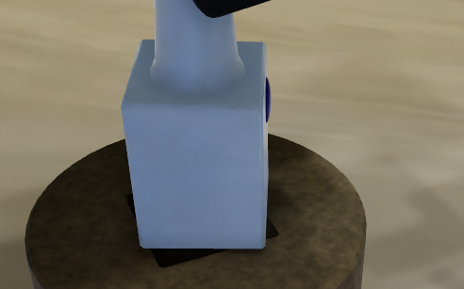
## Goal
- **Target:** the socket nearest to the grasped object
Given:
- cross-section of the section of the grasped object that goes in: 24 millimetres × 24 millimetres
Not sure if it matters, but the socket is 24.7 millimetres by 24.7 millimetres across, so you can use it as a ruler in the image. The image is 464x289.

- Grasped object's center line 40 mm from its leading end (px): (195, 35)
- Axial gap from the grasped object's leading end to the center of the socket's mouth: 0.5 mm
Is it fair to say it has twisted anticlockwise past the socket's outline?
No
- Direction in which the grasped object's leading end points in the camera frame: [-0.06, 0.78, 0.63]
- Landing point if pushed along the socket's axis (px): (207, 213)
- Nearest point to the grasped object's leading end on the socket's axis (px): (200, 213)
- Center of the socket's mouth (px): (200, 215)
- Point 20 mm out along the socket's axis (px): (195, 133)
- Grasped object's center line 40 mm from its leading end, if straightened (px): (198, 34)
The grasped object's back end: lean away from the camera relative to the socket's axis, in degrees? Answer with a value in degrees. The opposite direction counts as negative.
-1
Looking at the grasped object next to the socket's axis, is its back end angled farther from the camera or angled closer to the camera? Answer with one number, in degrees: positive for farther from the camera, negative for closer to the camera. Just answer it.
-1
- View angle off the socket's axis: 51 degrees
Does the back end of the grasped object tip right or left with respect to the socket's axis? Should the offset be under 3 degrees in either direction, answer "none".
none
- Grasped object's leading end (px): (207, 211)
